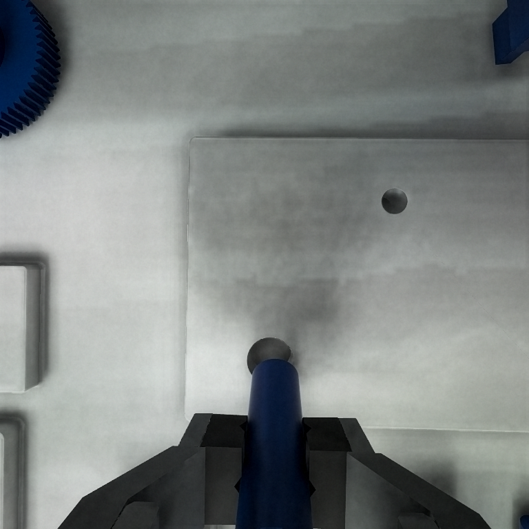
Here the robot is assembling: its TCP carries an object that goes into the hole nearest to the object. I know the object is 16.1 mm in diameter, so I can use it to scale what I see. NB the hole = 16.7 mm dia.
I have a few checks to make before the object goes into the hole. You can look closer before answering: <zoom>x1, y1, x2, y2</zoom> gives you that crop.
<zoom>140, 250, 410, 520</zoom>
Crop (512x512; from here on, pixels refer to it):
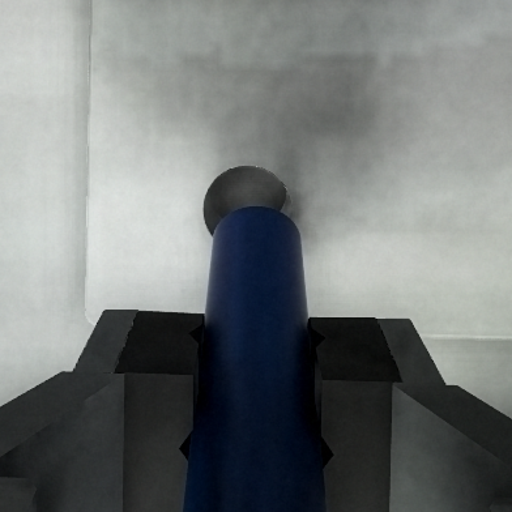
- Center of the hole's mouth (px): [247, 209]
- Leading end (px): [256, 240]
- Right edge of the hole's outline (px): [291, 209]
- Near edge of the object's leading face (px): [256, 204]
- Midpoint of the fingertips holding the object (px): [255, 355]
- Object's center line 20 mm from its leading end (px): [256, 334]
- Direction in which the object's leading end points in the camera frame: [0.04, -0.35, 0.93]
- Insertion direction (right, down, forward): [0.02, 0.00, 1.00]
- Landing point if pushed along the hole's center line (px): [256, 231]
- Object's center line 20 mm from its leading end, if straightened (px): [258, 292]
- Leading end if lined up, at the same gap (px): [247, 218]
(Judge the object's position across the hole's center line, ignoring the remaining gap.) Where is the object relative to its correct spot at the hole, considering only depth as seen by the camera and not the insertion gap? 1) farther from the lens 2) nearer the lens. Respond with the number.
1
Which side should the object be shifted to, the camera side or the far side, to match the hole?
The camera side, 4.1 mm.
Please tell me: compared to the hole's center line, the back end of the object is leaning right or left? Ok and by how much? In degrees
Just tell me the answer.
1° left
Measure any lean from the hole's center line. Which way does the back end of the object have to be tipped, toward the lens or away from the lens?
Toward the lens
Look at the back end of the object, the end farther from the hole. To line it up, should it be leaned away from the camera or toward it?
Toward it
